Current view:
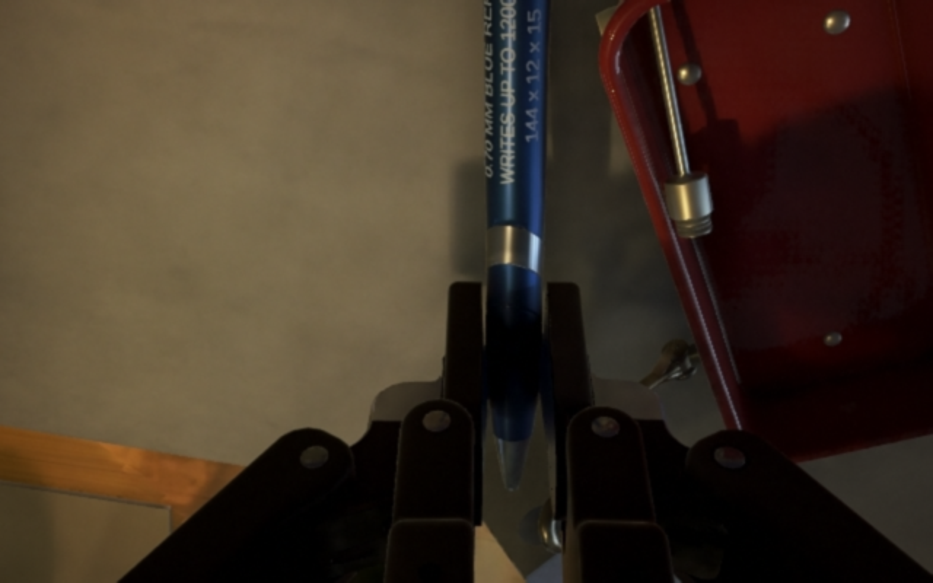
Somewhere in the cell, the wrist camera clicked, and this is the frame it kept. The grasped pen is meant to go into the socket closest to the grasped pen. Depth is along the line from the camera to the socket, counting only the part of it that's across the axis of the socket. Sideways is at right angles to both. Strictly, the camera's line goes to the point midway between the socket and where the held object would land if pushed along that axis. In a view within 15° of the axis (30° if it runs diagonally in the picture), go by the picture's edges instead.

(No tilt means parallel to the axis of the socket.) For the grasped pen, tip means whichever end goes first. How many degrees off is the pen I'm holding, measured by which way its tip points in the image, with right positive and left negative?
-26°

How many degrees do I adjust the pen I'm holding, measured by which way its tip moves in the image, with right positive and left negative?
26°

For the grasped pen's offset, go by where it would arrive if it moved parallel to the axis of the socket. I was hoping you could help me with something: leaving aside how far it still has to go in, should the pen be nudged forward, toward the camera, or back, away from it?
forward

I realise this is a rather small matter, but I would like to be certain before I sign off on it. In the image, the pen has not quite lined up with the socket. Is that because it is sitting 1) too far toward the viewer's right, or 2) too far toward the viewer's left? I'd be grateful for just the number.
2

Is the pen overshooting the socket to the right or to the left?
left

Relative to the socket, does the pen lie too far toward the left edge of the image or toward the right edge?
It lies too far toward the left edge.
